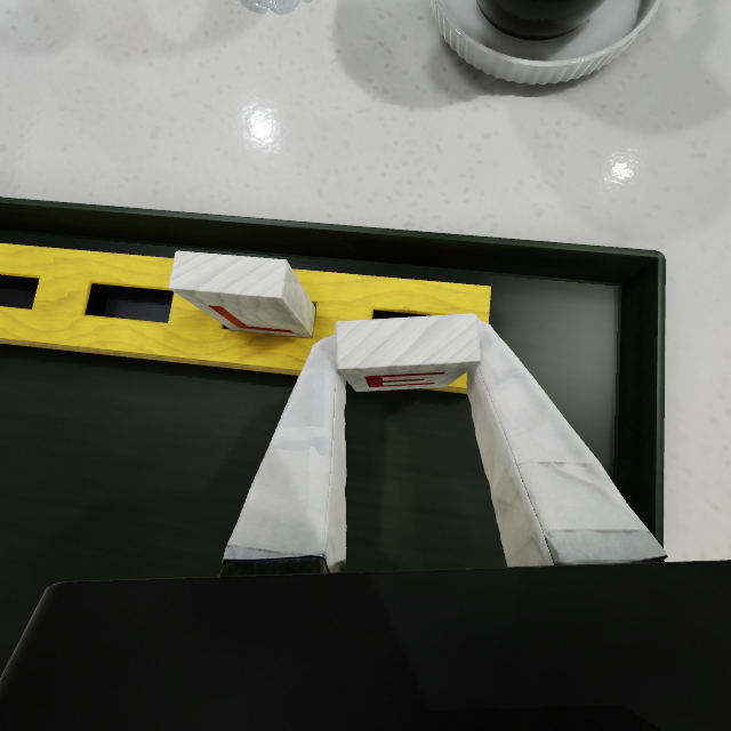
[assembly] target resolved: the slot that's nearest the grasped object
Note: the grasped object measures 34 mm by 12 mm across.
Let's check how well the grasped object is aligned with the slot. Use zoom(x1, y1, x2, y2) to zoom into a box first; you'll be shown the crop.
zoom(290, 280, 500, 490)
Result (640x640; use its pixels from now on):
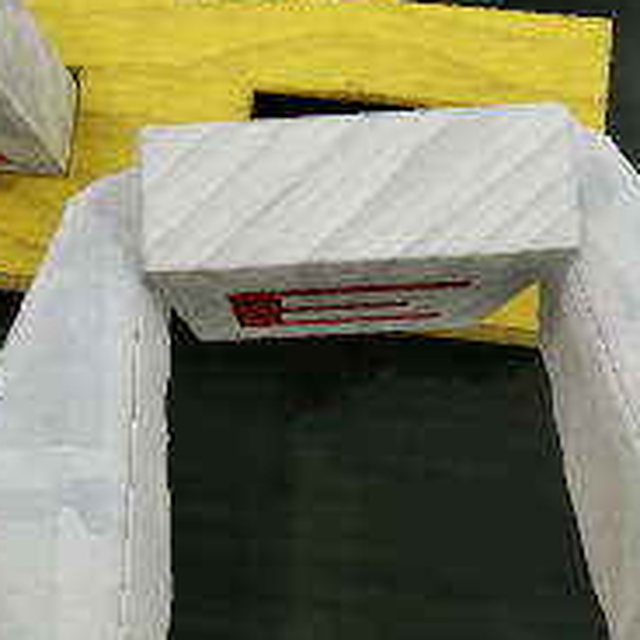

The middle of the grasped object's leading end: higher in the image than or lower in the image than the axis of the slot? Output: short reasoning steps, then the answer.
Bottom at x=335, y=284, slot at x=389, y=153
Gap along the axis ≈ 3.1 mm
Pushed straight in, it lands at x=334, y=288
Its miss has a component of 133.8 px toward the bottom of the picture
Scale that way ≈ 7.95 px/mm
Offset = 133.8 / 7.95 = 16.8 mm
So: lower

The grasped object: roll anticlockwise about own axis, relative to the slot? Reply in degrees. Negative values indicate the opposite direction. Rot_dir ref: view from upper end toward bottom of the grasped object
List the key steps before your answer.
Across its bottom, its midline runs from x=194, y=292 to x=477, y=276
Matched to the slot, that would run from x=195, y=269 to x=477, y=299
So it's rolled about 9° anticlockwise
So: 9

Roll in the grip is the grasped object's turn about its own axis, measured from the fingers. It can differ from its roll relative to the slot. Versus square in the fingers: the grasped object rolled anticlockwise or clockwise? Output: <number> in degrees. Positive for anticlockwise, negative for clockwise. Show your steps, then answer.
Across its bottom, its midline runs from x=194, y=292 to x=477, y=276
Square in the fingers, that would run from x=194, y=293 to x=477, y=276
So it's rolled about 0°
So: 0
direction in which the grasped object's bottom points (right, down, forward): [0.05, 0.15, 0.99]
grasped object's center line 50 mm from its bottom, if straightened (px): x=347, y=195
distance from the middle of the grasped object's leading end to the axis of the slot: 18.2 mm
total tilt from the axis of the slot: 1°
